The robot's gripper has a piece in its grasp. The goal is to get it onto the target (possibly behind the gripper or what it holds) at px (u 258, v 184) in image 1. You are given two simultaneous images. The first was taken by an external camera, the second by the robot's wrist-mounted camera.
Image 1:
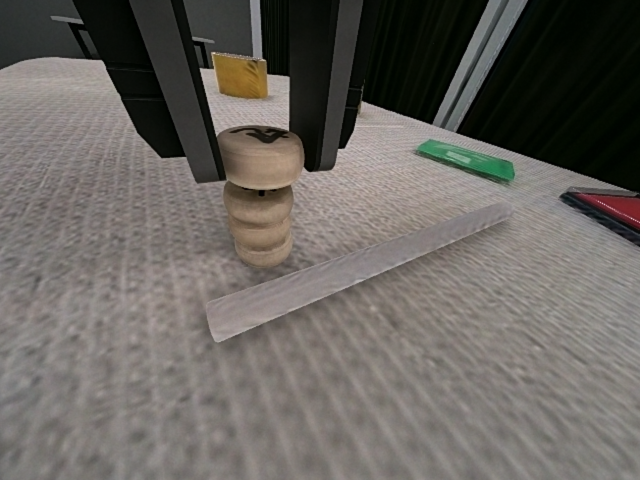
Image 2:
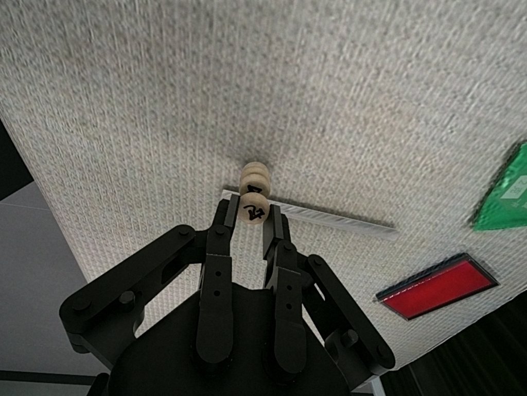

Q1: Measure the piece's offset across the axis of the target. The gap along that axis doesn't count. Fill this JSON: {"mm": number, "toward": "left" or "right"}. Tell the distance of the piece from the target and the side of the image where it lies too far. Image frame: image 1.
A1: {"mm": 2.1, "toward": "right"}

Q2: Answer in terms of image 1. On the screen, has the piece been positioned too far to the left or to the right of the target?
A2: It has been positioned too far to the right.

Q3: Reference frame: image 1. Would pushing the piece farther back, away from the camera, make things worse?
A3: No

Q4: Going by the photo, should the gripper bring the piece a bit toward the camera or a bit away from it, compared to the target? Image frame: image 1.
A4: A bit away from the camera, 5.2 mm.

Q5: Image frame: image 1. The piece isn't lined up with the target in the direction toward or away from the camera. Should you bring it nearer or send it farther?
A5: Farther
